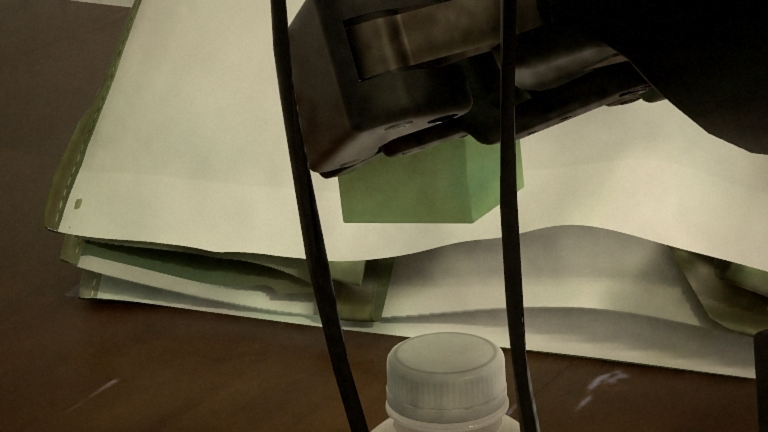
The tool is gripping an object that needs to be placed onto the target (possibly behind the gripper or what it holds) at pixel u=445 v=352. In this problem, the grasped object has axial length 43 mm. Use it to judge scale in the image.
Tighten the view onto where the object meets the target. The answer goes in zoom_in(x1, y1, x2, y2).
zoom_in(270, 82, 620, 432)
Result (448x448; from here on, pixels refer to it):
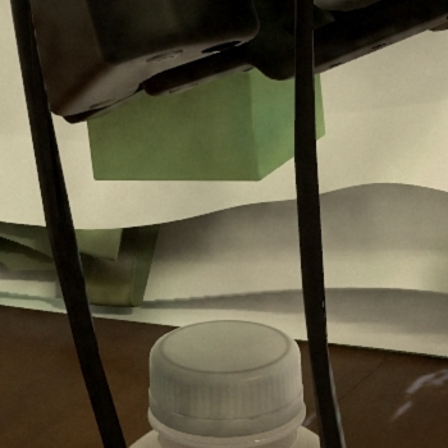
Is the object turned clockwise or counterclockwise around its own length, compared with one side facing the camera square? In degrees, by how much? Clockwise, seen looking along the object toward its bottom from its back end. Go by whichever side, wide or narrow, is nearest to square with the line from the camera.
Clockwise, 25°
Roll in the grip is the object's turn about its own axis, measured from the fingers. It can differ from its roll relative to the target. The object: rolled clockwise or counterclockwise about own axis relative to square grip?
Counterclockwise
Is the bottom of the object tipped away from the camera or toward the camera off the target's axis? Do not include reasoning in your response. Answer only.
Toward
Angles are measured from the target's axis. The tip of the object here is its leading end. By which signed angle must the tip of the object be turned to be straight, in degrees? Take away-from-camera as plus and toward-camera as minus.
+6°
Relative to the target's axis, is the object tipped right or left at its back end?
Left
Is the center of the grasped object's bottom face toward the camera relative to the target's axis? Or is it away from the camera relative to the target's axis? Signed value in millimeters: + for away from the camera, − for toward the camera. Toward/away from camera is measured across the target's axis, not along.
-2
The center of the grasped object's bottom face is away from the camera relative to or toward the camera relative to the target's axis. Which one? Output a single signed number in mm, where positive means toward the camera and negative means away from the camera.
2
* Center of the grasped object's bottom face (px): [211, 157]
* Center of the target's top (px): [224, 346]
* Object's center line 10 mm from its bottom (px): [205, 103]
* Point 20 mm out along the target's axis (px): [221, 244]
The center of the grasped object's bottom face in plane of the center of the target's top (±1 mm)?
No
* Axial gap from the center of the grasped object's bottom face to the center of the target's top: 37 mm
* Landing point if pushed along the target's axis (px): [217, 350]
